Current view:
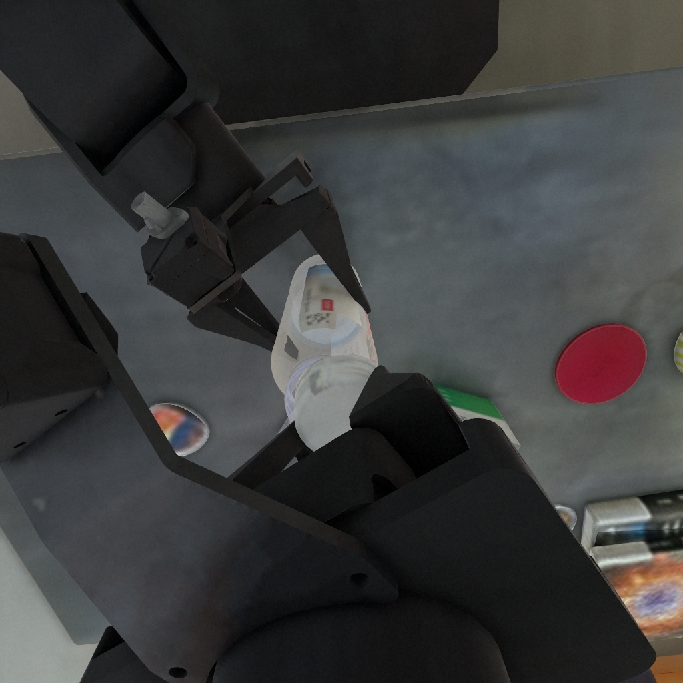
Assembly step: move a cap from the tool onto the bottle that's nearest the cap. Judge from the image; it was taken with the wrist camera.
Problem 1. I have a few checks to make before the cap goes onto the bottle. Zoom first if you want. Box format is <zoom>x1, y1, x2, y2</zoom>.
<zoom>250, 310, 440, 500</zoom>
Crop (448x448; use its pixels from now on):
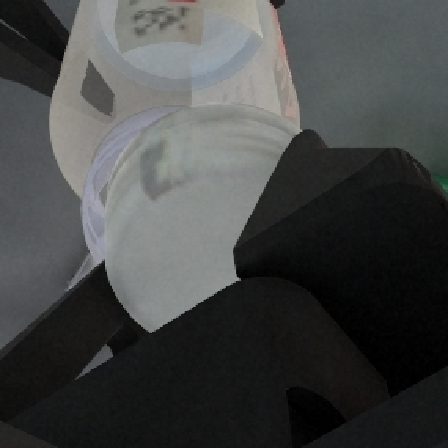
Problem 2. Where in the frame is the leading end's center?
(220, 200)
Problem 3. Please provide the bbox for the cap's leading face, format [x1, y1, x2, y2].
[106, 99, 333, 292]
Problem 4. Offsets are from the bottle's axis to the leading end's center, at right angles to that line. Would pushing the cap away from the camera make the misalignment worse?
No
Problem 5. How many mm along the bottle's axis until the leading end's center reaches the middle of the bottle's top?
4.0 mm
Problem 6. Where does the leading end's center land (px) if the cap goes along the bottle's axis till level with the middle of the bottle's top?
(219, 189)
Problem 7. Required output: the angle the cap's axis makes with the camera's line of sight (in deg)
31.9
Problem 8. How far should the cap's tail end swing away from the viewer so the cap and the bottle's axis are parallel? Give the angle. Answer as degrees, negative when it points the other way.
-0.1
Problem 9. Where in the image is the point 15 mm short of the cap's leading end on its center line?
(222, 246)
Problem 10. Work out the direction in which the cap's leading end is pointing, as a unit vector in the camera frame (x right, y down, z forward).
[-0.02, -0.41, 0.91]
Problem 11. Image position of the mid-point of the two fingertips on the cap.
(224, 222)
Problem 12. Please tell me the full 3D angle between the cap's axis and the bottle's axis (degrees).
0.3
